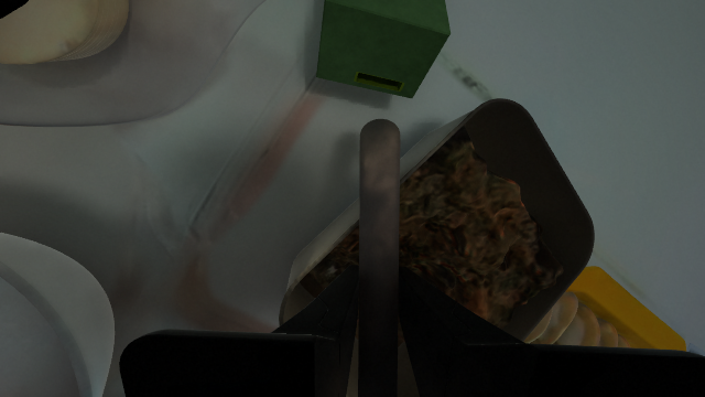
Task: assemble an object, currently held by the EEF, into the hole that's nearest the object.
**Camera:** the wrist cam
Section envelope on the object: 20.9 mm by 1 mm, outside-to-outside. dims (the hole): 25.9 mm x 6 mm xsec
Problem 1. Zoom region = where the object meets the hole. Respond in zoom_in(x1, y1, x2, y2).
zoom_in(260, 10, 530, 280)
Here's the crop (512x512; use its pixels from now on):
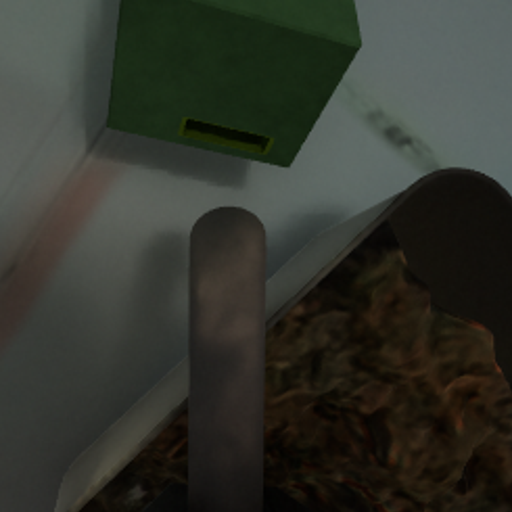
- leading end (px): [227, 207]
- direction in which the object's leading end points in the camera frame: [0.05, -0.92, 0.38]
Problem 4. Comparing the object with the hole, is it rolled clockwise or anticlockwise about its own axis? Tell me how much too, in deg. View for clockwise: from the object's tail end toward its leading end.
19° anticlockwise
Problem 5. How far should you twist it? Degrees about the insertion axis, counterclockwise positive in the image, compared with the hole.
-19
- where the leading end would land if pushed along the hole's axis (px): [227, 143]
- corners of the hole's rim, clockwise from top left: [187, 118], [270, 138], [262, 153], [182, 135]
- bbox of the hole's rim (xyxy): [182, 118, 270, 153]
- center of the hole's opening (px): [226, 136]
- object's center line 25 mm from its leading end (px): [227, 283]
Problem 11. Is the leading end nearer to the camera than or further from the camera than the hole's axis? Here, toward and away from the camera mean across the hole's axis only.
further
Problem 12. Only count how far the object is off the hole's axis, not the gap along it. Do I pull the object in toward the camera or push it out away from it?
Pull it in toward the camera, 2 mm.
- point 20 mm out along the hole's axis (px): [226, 187]
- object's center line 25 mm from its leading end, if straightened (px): [227, 282]
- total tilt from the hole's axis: 2°
